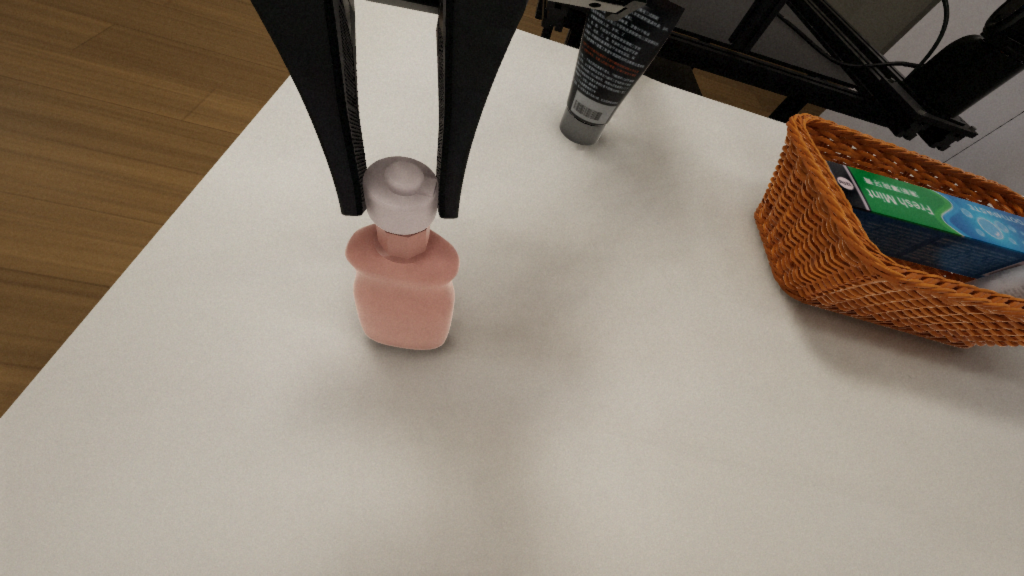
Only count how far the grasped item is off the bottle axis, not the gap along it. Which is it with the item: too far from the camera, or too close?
Too far from the camera, 3.1 mm.

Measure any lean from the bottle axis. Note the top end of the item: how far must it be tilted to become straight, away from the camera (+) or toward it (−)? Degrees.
3.4°

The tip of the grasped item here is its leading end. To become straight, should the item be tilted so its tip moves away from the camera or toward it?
It should be tilted so its tip moves toward the camera.
